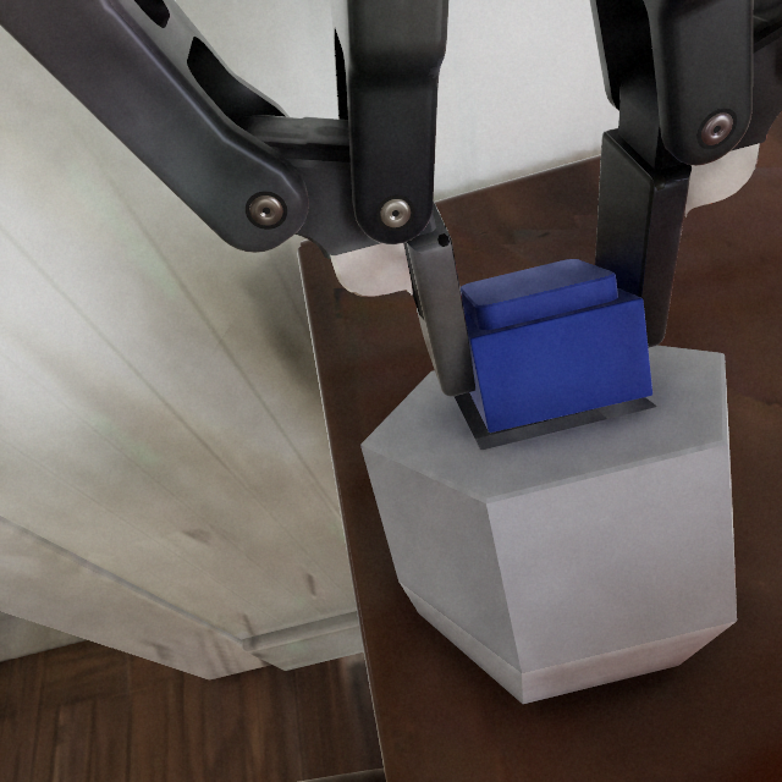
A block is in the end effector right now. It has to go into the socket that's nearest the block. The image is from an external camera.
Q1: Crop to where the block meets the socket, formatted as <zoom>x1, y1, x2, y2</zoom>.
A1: <zoom>380, 190, 740, 550</zoom>
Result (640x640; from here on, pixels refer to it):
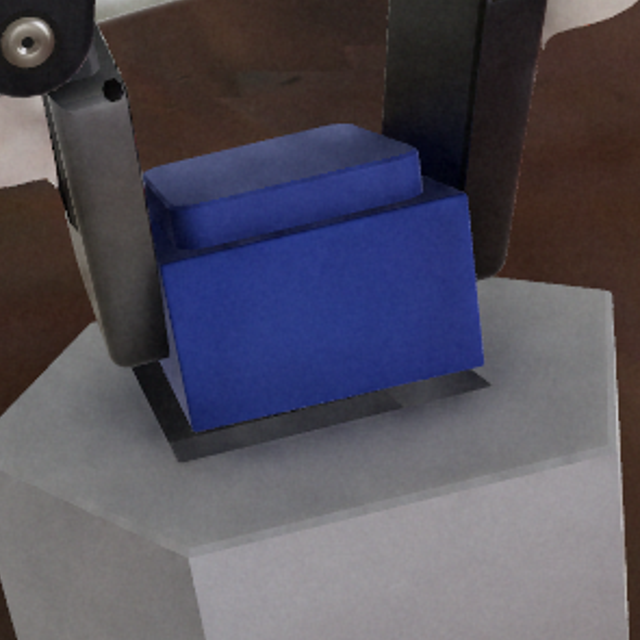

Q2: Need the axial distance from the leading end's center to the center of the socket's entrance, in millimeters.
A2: 2 mm

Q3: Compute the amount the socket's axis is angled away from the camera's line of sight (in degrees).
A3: 67°

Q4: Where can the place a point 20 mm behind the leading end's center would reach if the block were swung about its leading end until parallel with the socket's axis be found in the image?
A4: x=272, y=193

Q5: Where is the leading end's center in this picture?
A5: x=298, y=354

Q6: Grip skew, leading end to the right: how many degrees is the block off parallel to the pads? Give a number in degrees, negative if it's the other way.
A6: -1

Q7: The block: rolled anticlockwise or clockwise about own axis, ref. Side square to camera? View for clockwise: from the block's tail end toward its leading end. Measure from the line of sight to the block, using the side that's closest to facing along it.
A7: Anticlockwise

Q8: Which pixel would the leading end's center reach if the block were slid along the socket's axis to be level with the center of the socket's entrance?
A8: x=300, y=368

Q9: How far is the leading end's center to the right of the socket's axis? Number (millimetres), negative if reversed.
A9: +2

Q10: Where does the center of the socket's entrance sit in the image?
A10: x=286, y=369

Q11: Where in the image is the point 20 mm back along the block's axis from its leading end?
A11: x=271, y=192

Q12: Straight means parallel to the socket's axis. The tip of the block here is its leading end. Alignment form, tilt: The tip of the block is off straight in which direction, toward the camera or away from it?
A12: The tip is off straight by 2° toward the camera.

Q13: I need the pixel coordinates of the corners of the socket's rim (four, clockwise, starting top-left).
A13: x=125, y=356, x=371, y=295, x=493, y=385, x=178, y=463

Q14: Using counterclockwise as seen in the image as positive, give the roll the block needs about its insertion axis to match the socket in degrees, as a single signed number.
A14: 2

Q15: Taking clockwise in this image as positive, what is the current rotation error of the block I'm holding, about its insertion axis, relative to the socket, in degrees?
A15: +2°

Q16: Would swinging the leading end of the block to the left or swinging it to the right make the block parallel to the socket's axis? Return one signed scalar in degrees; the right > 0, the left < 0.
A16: 0

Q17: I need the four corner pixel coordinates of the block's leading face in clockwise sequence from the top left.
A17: x=150, y=344, x=382, y=290, x=486, y=366, x=193, y=434

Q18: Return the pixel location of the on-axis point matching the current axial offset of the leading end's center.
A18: x=284, y=354

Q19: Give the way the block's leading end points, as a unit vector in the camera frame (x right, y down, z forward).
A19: [0.23, 0.92, 0.31]
